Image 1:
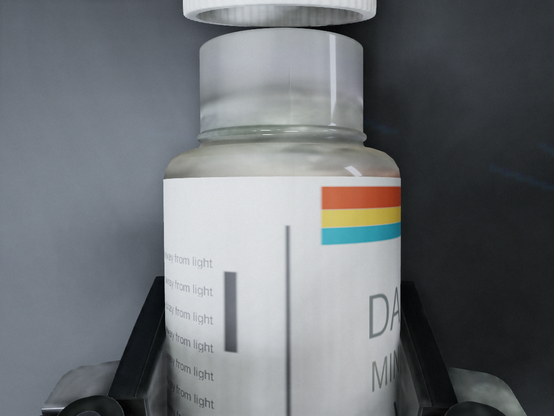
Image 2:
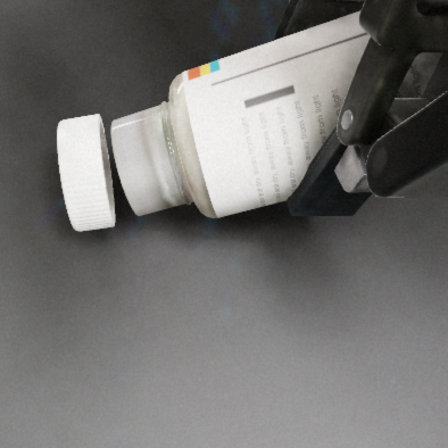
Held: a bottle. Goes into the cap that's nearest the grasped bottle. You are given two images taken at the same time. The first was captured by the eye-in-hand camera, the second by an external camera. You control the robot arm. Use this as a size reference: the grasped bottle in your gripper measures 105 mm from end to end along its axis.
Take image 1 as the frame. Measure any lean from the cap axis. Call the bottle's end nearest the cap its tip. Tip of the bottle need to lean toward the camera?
Yes

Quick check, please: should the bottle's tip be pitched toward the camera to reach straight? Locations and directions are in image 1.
Yes

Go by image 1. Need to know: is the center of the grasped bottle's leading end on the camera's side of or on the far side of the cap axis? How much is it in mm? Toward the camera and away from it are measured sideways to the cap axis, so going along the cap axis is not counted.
1 mm to the far side
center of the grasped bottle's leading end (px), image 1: [281, 54]
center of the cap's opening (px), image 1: [279, 17]
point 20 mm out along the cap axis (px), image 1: [279, 114]
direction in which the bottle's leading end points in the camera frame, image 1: [-0.01, -1.00, -0.04]
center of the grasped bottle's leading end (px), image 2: [127, 168]
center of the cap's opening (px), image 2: [107, 171]
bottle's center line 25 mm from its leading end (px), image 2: [196, 148]
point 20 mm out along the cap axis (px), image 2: [163, 162]
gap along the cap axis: 7 mm
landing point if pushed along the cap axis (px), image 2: [107, 171]
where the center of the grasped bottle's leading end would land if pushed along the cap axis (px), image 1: [281, 18]

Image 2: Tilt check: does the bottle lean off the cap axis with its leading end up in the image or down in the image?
down

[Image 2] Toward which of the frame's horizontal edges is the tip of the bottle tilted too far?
Toward the bottom edge
